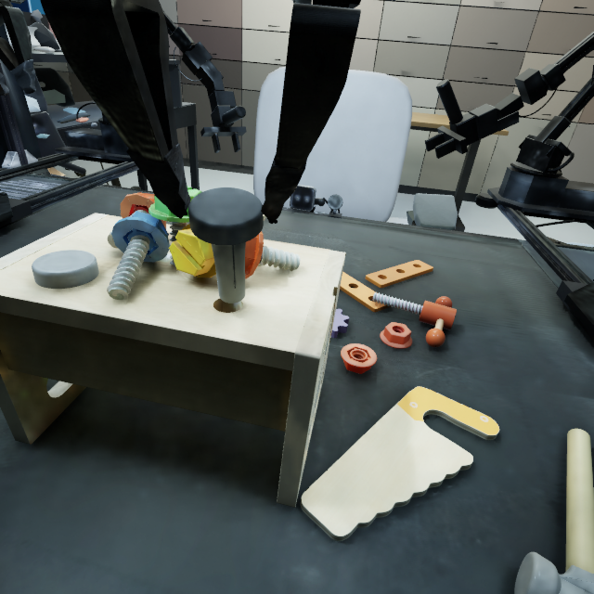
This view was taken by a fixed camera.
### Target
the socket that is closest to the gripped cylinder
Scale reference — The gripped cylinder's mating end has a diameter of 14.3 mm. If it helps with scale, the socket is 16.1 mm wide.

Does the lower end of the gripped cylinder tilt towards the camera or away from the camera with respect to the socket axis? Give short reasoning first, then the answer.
If it were straight, the gripped cylinder would be seen about 59° from end-on
It's seen about 45° from end-on
Its tail end leans 59 - 45 = 14° towards the camera, so its lower end points away from the camera
Answer: Away

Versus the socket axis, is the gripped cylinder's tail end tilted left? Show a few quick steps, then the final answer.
Lower end at (232, 294)
50 mm back along its center line: (226, 214)
If it were straight, that would be at (231, 203)
The difference has a component of 4.9 px left
At about 2.22 px/mm, that's 4.9 / 2.22 = 2.2 mm
Its tail end leans asin(2.2 / 50) = 3° that way, so its lower end points right
Answer: Yes

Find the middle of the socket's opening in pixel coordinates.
(228, 304)

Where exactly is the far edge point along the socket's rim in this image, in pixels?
(228, 296)

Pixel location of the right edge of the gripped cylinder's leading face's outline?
(245, 293)

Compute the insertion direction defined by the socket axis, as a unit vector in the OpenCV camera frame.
[-0.08, 0.85, 0.52]

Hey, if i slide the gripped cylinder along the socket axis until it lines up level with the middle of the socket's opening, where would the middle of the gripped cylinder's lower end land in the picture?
(232, 306)

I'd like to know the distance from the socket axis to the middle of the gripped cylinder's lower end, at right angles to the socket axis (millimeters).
3.0 mm
